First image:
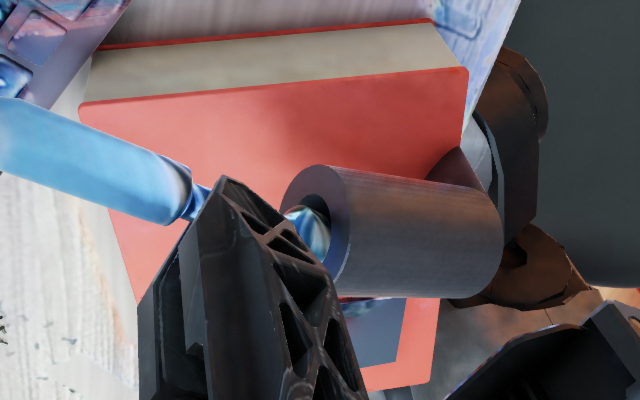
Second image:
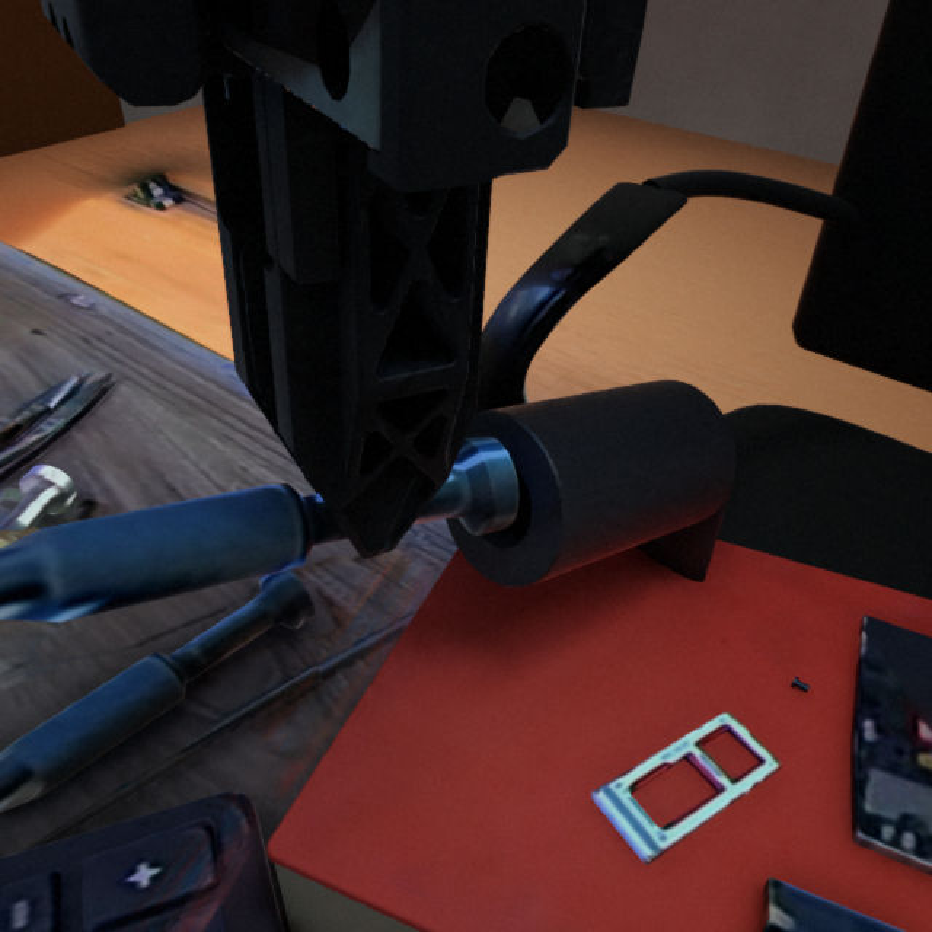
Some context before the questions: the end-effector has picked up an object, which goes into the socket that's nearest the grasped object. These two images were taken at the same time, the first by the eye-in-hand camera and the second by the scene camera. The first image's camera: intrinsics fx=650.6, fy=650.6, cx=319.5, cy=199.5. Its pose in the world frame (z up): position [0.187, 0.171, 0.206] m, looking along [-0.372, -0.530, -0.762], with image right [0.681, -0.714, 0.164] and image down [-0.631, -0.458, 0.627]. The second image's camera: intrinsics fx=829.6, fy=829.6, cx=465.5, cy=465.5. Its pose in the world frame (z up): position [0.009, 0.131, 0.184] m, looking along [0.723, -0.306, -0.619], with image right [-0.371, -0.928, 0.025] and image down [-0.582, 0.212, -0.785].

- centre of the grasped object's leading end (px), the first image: (307, 245)
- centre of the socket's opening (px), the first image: (310, 229)
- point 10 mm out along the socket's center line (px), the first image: (277, 226)
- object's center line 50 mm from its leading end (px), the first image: (127, 175)
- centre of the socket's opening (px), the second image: (496, 500)
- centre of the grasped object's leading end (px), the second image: (495, 482)
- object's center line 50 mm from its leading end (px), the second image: (222, 538)
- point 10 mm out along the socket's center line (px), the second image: (456, 511)
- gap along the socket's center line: 2.5 mm
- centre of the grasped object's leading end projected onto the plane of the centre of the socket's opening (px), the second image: (505, 479)
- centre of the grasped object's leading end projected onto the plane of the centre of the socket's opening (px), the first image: (316, 245)
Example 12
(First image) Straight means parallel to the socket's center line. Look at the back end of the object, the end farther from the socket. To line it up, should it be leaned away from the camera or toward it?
Away
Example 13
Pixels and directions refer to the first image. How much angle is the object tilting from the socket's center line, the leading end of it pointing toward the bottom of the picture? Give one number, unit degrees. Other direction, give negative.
14
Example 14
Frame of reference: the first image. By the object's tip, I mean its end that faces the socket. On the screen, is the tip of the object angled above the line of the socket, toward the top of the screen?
No
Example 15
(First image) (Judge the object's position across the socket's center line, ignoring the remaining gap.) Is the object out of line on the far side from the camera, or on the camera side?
On the camera side, 3.4 mm.
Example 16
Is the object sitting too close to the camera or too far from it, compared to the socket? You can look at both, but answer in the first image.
Too close
